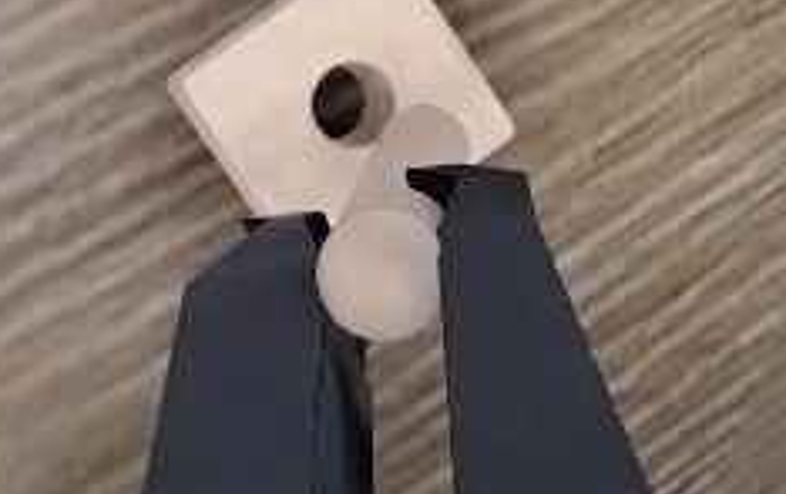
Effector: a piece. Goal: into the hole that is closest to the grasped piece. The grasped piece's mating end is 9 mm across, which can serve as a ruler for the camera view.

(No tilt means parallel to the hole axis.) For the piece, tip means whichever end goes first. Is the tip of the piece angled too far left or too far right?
Too far right
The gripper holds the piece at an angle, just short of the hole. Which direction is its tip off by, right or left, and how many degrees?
Right, 19.1 degrees
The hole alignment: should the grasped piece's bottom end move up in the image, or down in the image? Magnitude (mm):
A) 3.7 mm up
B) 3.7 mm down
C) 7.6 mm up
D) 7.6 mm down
A
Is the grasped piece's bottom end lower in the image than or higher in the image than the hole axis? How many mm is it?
3.7 mm lower
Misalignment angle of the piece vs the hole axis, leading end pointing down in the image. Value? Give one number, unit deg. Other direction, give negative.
-6.2
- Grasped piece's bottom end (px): (424, 149)
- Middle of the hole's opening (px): (354, 104)
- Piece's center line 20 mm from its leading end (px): (408, 187)
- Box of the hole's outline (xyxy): [312, 61, 396, 147]
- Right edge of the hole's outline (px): (396, 104)
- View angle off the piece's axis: 9.8 deg
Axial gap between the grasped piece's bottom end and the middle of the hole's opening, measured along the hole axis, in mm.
Hard to tell from nearly end-on: probably 25 to 45 mm. A side view would settle it.
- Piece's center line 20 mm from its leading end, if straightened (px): (486, 161)
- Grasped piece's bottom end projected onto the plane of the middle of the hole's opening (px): (350, 136)
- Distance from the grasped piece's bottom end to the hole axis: 3.7 mm
